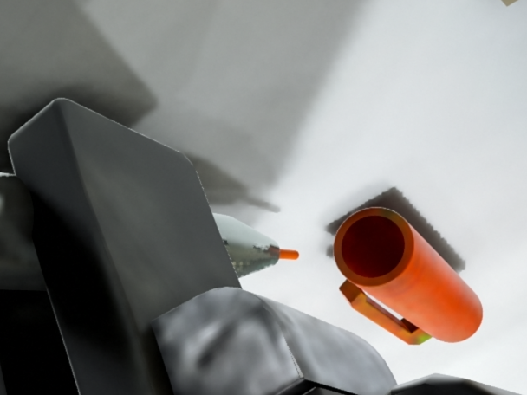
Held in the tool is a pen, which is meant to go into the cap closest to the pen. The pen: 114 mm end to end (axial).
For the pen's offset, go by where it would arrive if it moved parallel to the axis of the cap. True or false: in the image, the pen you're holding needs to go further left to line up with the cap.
False
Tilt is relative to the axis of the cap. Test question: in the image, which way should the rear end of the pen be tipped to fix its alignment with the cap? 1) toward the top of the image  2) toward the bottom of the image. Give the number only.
1
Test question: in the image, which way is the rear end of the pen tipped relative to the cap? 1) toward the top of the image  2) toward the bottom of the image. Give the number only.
2
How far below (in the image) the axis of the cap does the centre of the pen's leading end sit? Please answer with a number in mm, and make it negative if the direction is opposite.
3.8
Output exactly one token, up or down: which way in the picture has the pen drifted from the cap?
down
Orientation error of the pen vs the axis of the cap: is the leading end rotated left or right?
Right
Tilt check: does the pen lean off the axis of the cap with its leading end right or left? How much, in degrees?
9° right
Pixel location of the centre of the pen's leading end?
(294, 255)
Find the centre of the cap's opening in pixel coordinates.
(372, 246)
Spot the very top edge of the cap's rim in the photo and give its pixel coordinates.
(370, 215)
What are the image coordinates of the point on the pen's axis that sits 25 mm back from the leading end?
(198, 247)
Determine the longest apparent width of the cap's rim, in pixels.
65
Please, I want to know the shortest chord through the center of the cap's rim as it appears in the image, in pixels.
61
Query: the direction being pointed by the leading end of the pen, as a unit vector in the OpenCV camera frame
[0.59, 0.06, 0.80]
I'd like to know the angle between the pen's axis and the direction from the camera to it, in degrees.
27
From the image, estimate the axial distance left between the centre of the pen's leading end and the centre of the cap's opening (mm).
14.9
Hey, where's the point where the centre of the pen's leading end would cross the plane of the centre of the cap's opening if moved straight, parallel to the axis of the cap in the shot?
(327, 276)
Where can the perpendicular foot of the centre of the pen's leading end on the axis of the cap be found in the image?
(343, 222)
